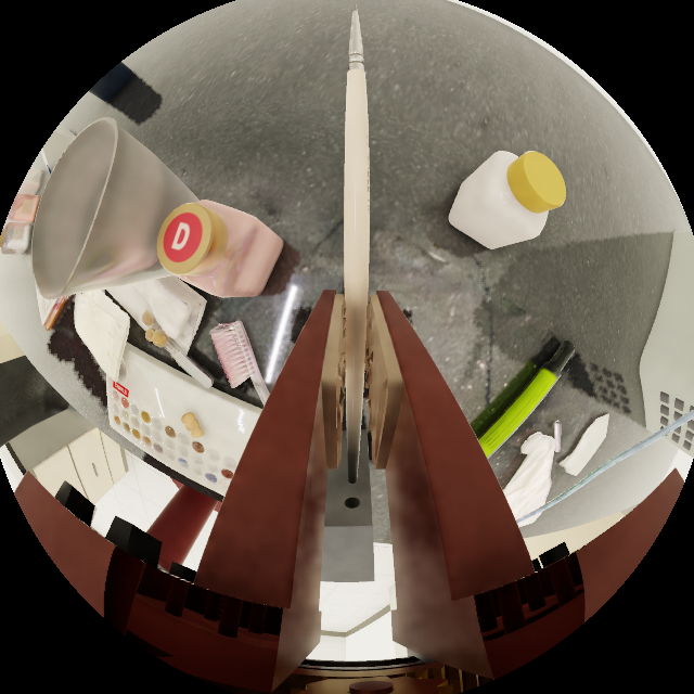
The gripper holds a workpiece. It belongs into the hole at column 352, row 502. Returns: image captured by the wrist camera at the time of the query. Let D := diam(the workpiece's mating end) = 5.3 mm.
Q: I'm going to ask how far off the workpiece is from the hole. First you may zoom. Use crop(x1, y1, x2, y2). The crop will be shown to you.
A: crop(290, 440, 410, 560)
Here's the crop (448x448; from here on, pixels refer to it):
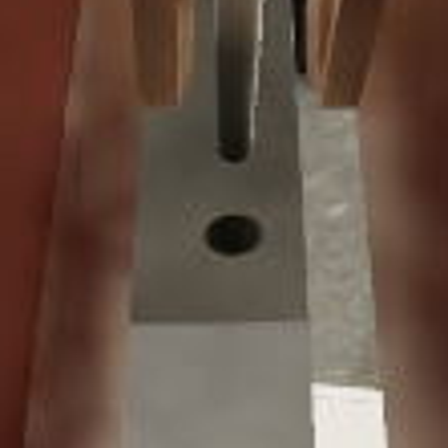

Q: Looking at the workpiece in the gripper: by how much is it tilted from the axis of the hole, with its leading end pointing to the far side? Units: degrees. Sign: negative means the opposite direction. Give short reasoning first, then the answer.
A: Leading end at (234, 155)
20 mm back along its center line: (236, 52)
If it were straight, that would be at (220, 24)
The difference has a component of 24.6 px to the near side
At about 5.2 px/mm, that's 24.6 / 5.2 = 4.7 mm
Its tail end leans asin(4.7 / 20) = 14° that way, so its leading end points to the far side
Answer: 14

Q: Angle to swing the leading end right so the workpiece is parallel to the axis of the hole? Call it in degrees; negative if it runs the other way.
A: 4

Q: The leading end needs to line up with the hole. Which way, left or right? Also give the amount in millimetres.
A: 1.0 mm left

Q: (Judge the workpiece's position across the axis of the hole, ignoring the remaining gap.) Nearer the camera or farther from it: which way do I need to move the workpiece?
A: Nearer the camera.

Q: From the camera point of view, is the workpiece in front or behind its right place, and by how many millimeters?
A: Behind, 9.2 mm
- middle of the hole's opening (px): (233, 234)
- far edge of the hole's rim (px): (231, 214)
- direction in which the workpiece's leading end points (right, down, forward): [0.00, 0.91, 0.42]
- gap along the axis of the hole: 4.7 mm
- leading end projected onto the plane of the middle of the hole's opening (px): (236, 182)
